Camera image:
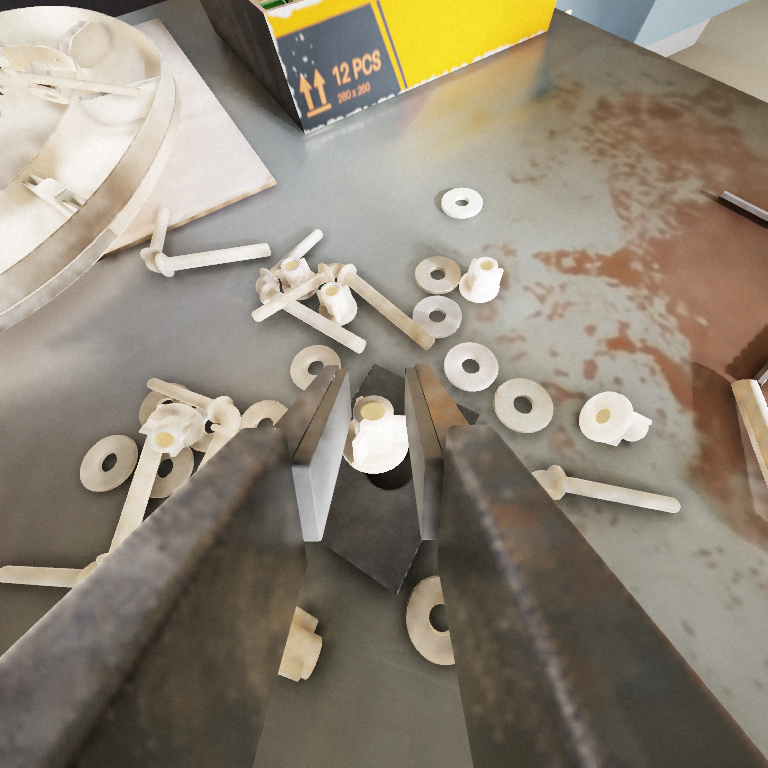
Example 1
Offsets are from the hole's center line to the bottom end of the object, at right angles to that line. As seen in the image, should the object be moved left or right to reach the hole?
Right
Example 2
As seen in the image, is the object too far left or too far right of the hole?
Too far left
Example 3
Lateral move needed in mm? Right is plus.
3.4 mm
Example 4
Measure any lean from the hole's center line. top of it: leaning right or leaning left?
right
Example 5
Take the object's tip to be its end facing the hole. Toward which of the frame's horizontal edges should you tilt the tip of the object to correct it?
Toward the top edge
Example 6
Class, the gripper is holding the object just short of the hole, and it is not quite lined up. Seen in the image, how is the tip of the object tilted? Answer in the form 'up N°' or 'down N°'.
down 22°
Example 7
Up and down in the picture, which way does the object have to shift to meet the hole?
Down
